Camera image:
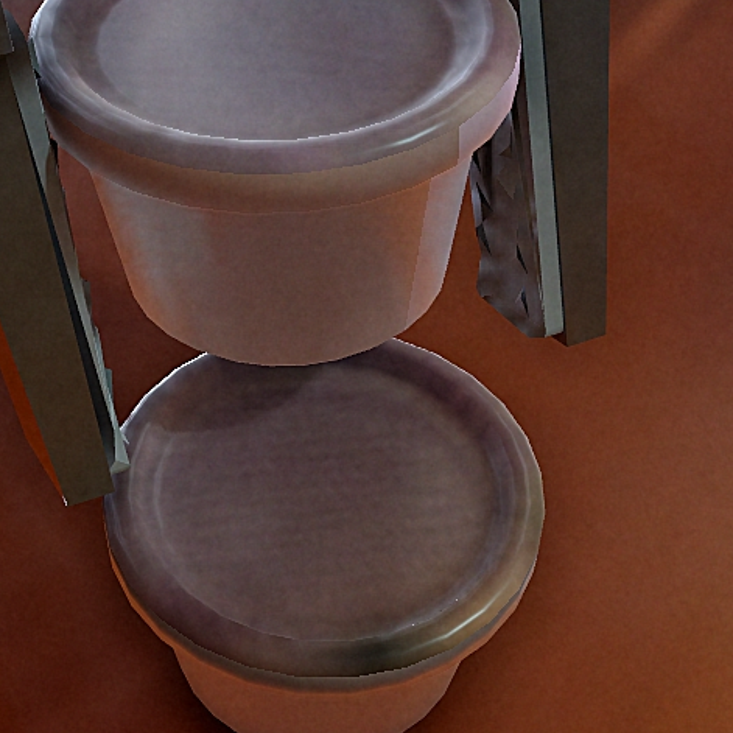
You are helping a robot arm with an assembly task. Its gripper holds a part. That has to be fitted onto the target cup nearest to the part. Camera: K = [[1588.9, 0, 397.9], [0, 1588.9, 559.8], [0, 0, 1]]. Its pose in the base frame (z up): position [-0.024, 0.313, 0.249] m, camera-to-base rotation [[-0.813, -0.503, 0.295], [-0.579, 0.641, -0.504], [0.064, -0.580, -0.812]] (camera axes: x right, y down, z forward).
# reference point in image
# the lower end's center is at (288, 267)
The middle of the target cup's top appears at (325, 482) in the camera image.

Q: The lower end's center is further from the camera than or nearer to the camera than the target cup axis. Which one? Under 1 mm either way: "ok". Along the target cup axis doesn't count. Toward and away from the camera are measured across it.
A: further
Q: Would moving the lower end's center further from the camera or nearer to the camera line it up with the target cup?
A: nearer
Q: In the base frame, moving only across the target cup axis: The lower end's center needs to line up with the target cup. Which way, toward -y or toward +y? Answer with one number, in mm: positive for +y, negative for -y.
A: 13
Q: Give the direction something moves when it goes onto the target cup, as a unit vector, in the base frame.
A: [0.00, 0.00, -1.00]
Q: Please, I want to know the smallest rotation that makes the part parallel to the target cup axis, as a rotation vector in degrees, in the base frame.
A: [-3, -6, 0]
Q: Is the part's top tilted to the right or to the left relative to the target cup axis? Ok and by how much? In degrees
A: 3.2° left
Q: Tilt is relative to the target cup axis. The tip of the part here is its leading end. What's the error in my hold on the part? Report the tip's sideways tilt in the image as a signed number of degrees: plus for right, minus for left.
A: 3.2°
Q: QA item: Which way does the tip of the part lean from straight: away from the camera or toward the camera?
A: The tip leans 6.1° toward the camera.
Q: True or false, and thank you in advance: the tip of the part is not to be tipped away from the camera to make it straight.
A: False
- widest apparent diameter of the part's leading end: 316 px
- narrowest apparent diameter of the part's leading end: 197 px
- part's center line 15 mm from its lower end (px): (280, 131)
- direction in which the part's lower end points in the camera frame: [-0.01, 0.66, 0.75]
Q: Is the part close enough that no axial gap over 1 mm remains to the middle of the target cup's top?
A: no
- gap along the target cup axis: 8 mm
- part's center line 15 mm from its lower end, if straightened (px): (289, 143)
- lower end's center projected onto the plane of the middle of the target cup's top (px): (287, 327)
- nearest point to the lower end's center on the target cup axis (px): (328, 424)
